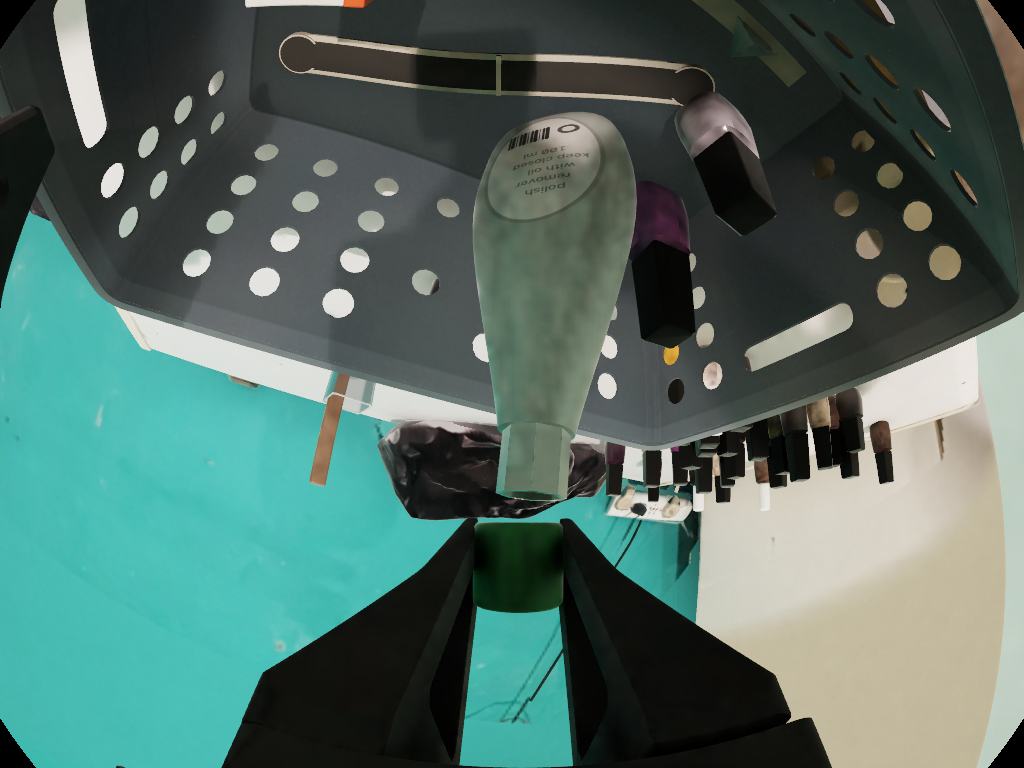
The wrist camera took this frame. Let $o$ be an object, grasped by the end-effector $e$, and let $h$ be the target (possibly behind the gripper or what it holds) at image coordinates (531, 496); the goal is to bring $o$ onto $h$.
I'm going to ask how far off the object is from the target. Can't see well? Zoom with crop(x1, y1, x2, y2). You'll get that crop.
crop(440, 480, 600, 640)
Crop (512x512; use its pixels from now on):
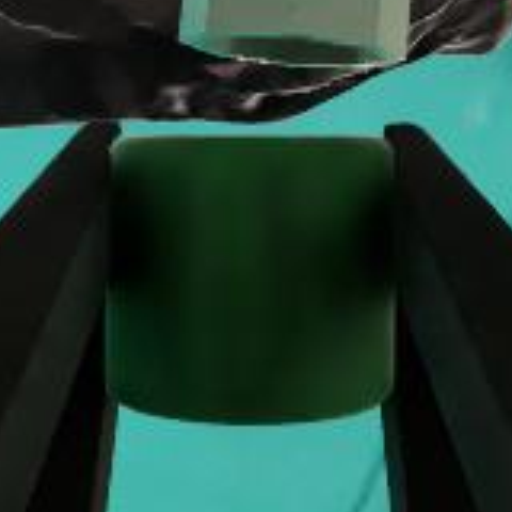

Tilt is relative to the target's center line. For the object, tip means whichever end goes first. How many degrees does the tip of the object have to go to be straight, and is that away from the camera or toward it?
4°, away from the camera

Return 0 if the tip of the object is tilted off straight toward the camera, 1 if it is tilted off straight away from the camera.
0

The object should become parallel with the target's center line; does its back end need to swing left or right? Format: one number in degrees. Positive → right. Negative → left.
-5

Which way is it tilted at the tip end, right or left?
left

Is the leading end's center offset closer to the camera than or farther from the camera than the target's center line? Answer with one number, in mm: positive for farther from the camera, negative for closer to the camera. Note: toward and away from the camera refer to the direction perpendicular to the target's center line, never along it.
2.6
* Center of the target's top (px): x=291, y=51
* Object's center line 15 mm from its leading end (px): x=249, y=318
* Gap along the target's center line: 6.8 mm
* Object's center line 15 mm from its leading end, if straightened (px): x=233, y=319
